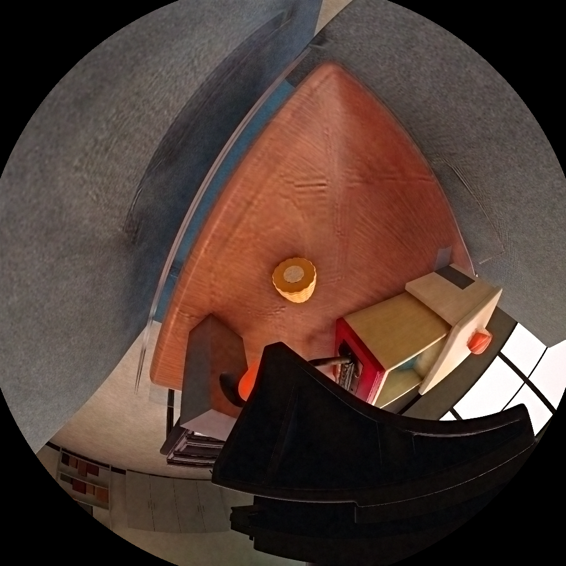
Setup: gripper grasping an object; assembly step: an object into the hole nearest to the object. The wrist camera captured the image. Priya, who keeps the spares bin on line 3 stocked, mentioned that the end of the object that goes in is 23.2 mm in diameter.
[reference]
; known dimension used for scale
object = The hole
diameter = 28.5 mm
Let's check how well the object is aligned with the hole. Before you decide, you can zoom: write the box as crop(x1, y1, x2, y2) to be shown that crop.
crop(190, 350, 290, 450)
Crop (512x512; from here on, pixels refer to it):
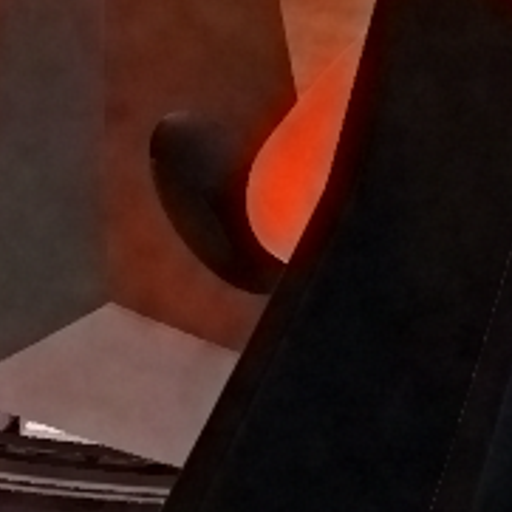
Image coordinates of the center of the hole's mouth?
x=228, y=201
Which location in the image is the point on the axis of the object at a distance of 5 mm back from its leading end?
x=291, y=215
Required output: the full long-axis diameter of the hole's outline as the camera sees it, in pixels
211 px
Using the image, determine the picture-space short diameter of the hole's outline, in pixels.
111 px
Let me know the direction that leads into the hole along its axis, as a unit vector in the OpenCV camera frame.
[-0.78, 0.62, 0.07]
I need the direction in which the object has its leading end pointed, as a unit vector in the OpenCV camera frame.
[-0.81, 0.58, 0.09]
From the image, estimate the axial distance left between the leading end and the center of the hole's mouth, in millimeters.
2.2 mm
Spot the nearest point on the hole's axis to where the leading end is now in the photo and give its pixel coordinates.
x=239, y=194
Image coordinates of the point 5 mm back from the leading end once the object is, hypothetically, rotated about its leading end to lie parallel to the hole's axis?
x=290, y=213
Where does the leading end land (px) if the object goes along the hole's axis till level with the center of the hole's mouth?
x=251, y=237
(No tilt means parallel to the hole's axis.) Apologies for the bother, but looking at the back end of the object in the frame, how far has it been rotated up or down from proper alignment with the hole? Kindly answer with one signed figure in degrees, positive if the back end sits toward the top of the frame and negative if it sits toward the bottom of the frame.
-3°
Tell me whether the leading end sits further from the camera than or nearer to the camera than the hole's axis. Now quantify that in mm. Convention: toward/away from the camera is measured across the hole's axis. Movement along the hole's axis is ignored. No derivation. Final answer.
nearer, 0.4 mm
